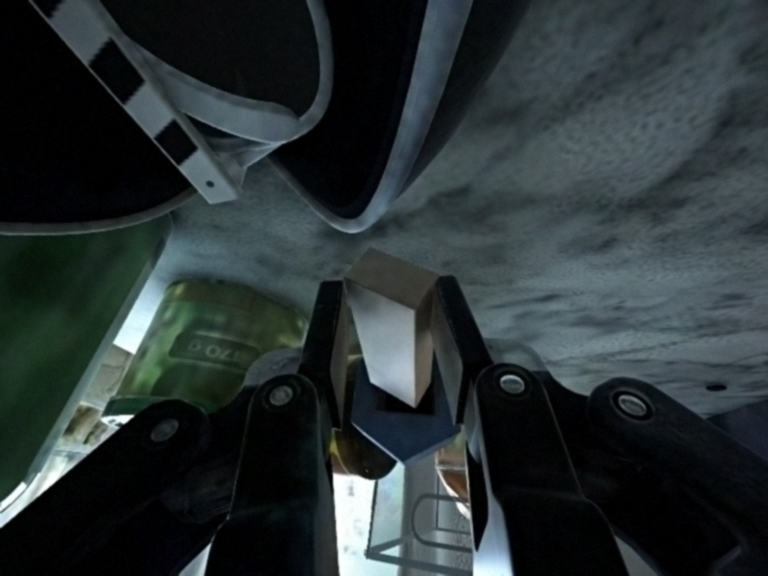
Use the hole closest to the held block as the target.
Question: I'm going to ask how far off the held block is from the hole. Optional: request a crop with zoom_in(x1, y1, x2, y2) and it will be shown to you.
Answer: zoom_in(310, 260, 540, 490)
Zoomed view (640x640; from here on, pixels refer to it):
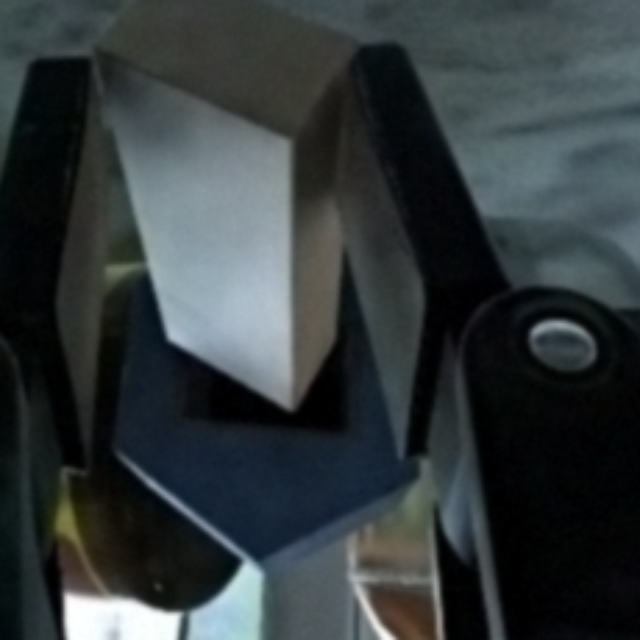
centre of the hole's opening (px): (268, 371)
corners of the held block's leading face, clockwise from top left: (211, 271), (336, 338), (294, 414), (165, 339)
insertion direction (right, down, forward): [0.09, 0.51, 0.85]
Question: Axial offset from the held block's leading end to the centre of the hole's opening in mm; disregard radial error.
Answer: Hard to tell when looking along the axis: roughly 0 to 13 mm. A look from the side would help.
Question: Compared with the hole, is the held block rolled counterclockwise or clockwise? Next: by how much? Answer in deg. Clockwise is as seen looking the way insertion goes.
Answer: clockwise, 26 degrees
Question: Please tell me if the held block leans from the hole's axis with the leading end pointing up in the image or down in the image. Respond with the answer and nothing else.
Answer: down
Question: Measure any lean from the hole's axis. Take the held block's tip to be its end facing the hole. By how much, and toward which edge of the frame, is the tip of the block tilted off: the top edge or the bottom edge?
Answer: 8° toward the bottom edge
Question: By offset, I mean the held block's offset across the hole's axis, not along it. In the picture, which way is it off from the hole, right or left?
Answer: left
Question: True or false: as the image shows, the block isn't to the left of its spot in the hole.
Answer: False
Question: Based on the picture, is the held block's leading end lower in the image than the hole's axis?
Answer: no
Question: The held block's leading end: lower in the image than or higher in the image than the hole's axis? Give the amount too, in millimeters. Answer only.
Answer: higher, 3.1 mm
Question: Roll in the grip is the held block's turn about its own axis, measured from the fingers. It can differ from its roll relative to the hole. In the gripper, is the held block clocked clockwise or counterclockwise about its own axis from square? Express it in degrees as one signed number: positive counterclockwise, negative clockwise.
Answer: -35
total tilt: 8 degrees
